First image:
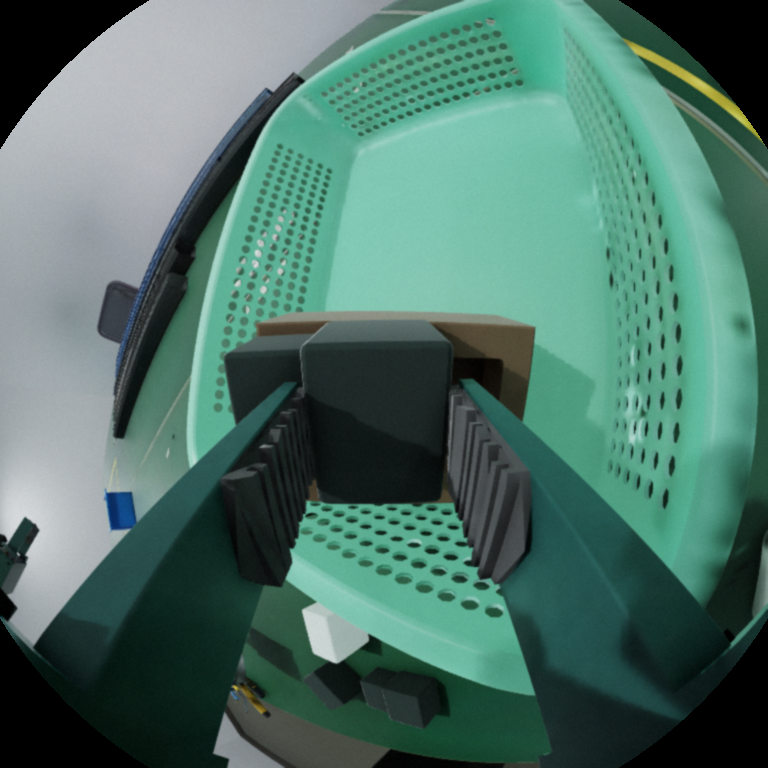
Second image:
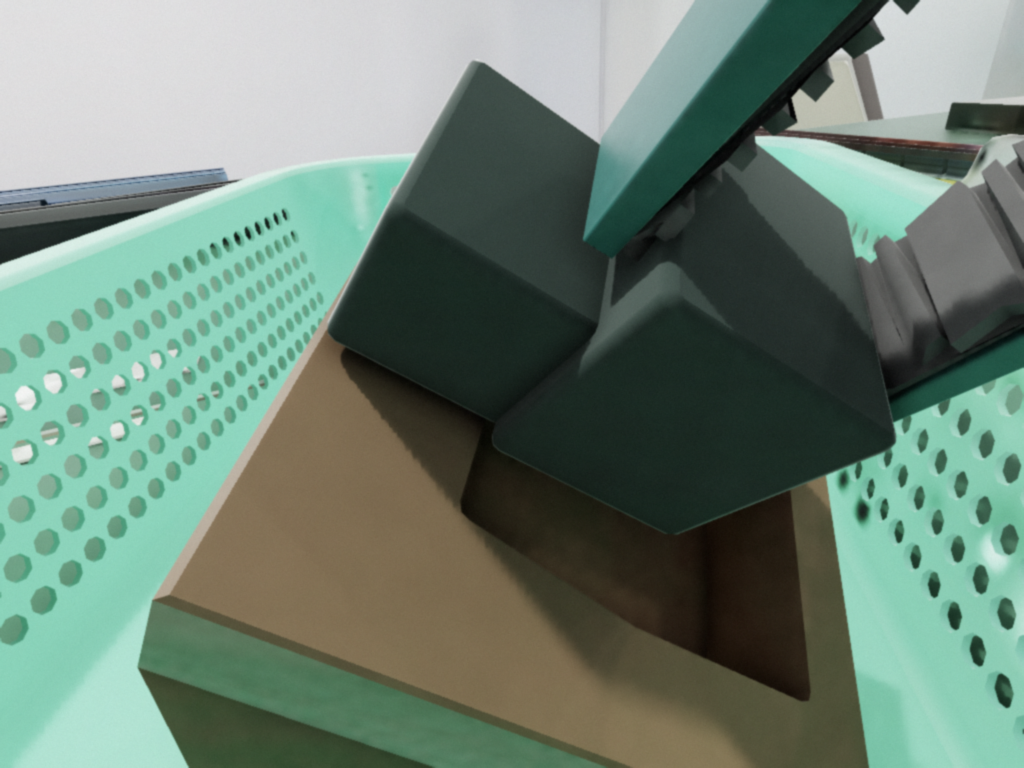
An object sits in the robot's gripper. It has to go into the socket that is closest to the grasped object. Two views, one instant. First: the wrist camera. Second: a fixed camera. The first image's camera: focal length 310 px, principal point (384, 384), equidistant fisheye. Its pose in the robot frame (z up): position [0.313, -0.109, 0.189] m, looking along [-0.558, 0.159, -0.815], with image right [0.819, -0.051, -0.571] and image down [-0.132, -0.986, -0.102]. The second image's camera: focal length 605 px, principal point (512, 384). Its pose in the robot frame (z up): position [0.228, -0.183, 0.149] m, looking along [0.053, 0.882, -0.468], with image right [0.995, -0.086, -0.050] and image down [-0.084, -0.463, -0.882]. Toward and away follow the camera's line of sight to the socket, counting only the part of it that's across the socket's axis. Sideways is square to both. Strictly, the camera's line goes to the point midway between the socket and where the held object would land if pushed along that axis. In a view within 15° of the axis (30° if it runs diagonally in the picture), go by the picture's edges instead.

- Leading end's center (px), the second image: (536, 345)
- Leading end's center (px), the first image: (340, 384)
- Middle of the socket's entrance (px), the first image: (416, 419)
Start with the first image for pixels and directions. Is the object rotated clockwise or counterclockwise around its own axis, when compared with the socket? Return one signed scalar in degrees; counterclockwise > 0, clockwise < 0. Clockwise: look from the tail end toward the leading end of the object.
1.2
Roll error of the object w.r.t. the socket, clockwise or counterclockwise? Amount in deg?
Counterclockwise, 1.2°
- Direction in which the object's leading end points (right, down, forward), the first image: [-0.01, -0.33, 0.94]
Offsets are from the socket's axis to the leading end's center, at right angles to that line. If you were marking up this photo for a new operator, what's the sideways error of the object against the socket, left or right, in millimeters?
Left, 28.3 mm
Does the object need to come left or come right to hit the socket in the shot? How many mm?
Right, 28.3 mm
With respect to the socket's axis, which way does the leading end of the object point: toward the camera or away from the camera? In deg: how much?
Toward, 1.5°
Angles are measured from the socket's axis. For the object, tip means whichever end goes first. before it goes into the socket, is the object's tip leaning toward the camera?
yes
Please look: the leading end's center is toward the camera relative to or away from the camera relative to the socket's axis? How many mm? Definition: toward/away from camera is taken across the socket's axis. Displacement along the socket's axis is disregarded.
Toward, 12.5 mm
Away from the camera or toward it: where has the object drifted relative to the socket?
Toward it
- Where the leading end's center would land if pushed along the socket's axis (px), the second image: (532, 349)
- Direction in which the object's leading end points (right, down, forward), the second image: [-0.50, 0.46, 0.74]
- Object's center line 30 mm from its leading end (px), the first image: (328, 421)
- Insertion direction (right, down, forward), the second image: [-0.48, 0.49, 0.73]
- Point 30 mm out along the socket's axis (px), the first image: (424, 461)
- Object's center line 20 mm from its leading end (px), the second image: (610, 274)
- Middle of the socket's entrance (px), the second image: (656, 487)
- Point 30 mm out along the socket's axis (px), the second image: (807, 402)
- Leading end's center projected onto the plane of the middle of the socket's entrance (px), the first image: (341, 383)
